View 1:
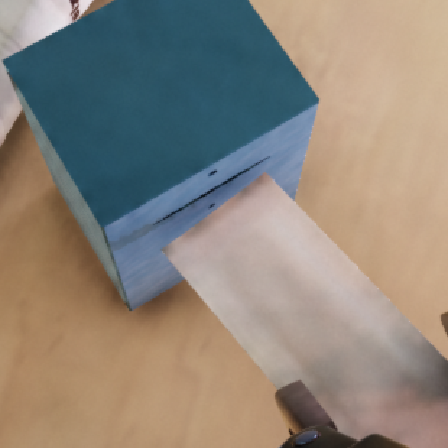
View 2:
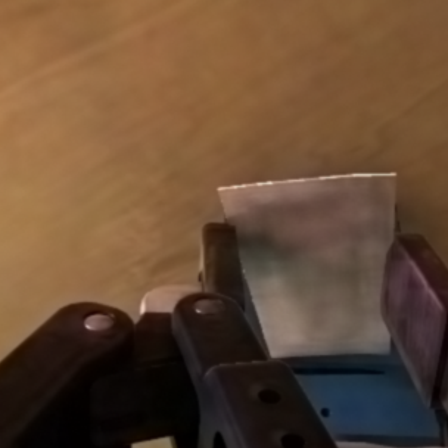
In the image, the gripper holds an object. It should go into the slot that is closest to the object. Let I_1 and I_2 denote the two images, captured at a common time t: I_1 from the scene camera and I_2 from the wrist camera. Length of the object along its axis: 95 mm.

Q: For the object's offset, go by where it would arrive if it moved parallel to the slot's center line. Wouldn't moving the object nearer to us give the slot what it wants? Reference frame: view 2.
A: Yes
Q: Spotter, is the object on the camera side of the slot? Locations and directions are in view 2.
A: No
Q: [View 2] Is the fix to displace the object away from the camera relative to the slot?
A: No
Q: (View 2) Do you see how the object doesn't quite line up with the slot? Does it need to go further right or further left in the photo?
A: It needs to go further left.
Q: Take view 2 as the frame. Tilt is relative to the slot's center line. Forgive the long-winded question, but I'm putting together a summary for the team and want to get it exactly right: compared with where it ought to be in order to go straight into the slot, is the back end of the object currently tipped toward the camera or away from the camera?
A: Toward
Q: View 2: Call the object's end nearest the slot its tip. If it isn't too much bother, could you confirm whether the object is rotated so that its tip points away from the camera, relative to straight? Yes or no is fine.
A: Yes
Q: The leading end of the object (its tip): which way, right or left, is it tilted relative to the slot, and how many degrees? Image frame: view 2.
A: Right, 5°
